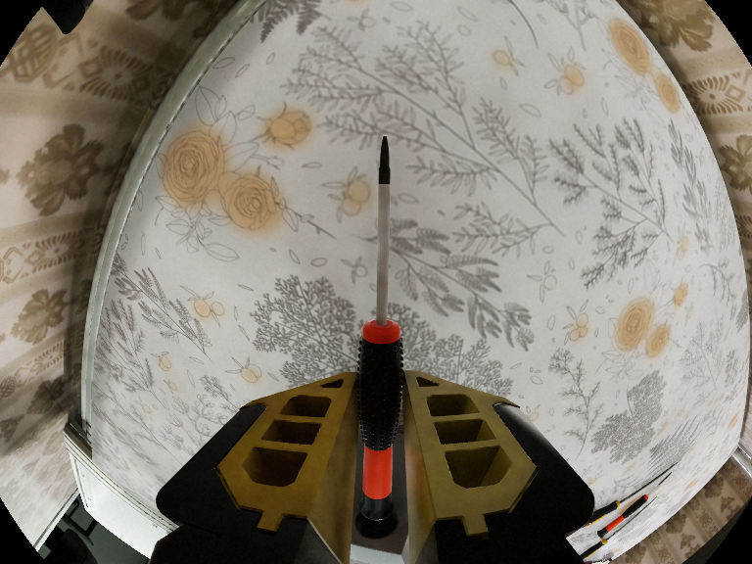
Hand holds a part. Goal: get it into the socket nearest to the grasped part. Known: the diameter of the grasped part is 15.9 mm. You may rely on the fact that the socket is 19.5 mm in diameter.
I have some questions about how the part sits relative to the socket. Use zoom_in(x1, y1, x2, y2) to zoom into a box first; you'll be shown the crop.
zoom_in(310, 434, 440, 564)
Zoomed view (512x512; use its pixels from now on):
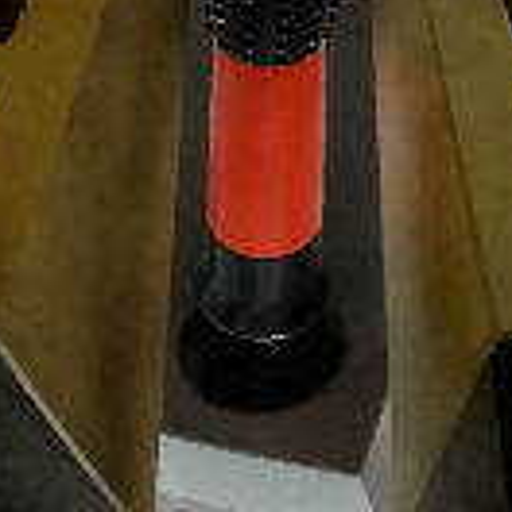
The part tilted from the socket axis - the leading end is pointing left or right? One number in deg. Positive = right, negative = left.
-10.5
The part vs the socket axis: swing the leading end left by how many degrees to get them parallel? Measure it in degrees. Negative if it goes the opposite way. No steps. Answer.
-10.5
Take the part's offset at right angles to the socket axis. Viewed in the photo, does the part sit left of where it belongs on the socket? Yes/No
No
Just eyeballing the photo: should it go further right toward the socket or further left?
It should go further left.
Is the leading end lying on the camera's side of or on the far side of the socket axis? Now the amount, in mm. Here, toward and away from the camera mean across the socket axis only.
6 mm to the far side
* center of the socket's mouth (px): (261, 342)
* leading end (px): (262, 289)
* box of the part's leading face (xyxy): [193, 237, 330, 344]
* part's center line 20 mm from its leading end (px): (264, 199)
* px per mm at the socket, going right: 8.8
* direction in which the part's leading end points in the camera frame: [-0.01, 0.96, 0.28]
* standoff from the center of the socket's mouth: 2 mm
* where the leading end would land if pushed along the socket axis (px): (265, 298)
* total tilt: 10.8°
